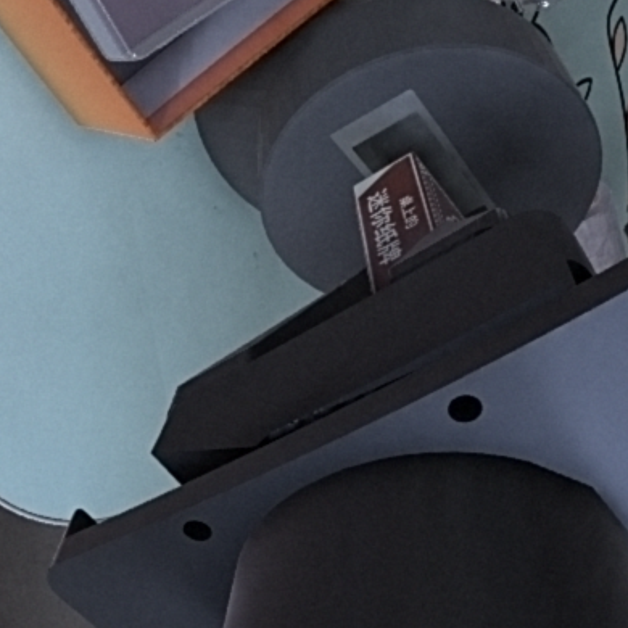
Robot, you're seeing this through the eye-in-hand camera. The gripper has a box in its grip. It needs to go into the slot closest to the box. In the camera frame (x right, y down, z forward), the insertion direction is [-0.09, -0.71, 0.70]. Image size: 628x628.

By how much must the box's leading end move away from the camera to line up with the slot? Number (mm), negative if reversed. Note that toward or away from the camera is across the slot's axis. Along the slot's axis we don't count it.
6.5

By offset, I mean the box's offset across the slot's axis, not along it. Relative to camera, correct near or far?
Far

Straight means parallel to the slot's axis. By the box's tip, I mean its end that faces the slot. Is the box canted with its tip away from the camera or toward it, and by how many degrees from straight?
Tip away from the camera, 2°

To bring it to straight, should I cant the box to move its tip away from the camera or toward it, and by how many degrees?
Tip toward the camera, 2°

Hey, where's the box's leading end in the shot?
(438, 236)

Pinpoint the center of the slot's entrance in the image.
(436, 196)

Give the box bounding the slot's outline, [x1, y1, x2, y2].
[351, 110, 509, 268]

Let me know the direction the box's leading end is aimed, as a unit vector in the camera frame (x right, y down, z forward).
[-0.10, -0.68, 0.72]

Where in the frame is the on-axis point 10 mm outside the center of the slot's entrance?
(442, 218)

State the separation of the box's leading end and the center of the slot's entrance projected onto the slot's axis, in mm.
22.9

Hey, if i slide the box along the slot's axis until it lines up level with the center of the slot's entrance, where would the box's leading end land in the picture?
(424, 184)

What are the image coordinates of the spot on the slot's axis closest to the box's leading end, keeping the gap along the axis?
(451, 249)

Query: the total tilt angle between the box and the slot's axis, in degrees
2
